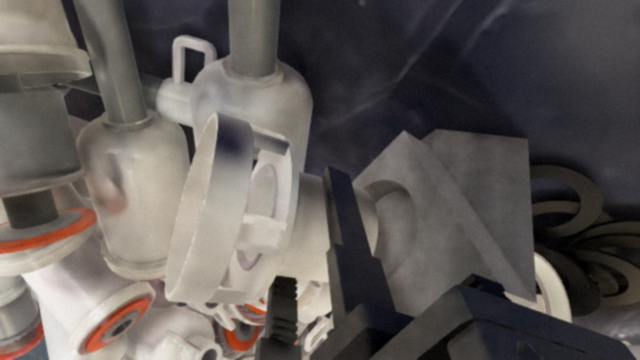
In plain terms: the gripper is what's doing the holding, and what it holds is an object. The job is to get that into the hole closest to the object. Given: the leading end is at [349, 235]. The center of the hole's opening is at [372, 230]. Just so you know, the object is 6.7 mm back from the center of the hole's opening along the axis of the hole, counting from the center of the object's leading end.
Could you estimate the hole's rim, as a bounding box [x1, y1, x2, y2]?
[336, 179, 416, 285]
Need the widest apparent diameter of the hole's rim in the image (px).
109
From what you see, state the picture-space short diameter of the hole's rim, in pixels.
75
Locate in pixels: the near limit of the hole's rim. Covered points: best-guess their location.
[412, 244]
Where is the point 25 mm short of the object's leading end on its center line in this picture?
[308, 226]
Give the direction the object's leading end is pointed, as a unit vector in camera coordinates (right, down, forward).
[0.87, 0.24, 0.43]
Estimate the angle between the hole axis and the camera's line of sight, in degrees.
48
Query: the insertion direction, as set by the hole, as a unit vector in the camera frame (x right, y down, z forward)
[0.78, 0.35, 0.52]
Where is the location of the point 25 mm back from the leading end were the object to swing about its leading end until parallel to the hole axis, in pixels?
[312, 221]
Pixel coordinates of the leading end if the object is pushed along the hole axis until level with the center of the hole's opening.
[358, 238]
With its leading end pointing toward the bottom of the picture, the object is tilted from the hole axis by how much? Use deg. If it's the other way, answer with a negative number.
-7
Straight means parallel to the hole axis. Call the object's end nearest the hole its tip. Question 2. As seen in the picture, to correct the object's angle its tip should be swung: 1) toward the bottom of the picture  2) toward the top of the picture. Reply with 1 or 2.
1
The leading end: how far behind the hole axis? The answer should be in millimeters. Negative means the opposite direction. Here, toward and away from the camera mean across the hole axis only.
8.5
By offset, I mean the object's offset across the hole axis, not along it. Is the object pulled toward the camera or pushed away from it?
pushed
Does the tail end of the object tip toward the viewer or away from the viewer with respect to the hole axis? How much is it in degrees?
7 degrees away
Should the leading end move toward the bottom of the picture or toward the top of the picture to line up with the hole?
up
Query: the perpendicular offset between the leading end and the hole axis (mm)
10.9
